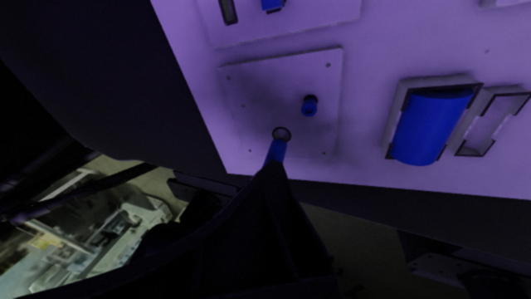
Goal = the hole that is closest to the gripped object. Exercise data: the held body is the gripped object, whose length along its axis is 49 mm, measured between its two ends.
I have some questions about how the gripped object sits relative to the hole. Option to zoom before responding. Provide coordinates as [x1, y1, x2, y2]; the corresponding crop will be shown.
[240, 100, 340, 200]
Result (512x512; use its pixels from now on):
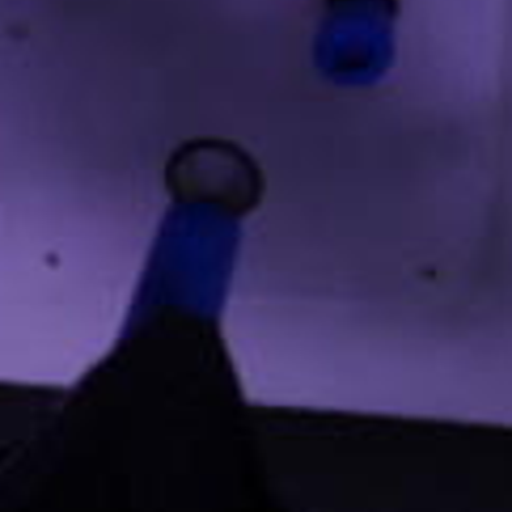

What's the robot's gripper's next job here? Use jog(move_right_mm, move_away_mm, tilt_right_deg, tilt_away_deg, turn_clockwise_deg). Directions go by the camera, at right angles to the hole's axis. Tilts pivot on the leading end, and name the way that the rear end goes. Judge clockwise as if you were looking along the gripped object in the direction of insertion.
jog(-0.9, 5.8, -1, -1, 0)

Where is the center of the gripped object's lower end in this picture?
(200, 230)

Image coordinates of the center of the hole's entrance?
(213, 182)

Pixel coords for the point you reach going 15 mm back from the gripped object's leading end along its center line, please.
(185, 281)

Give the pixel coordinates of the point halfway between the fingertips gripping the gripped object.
(148, 343)

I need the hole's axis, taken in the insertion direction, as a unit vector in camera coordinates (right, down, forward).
[0.27, -0.61, 0.74]

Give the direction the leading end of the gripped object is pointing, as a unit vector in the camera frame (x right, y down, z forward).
[0.25, -0.63, 0.74]

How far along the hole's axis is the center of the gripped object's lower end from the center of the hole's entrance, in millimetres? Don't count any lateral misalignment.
24 mm

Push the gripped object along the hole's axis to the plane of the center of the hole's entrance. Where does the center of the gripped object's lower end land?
(224, 162)

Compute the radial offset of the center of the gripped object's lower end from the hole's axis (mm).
6 mm
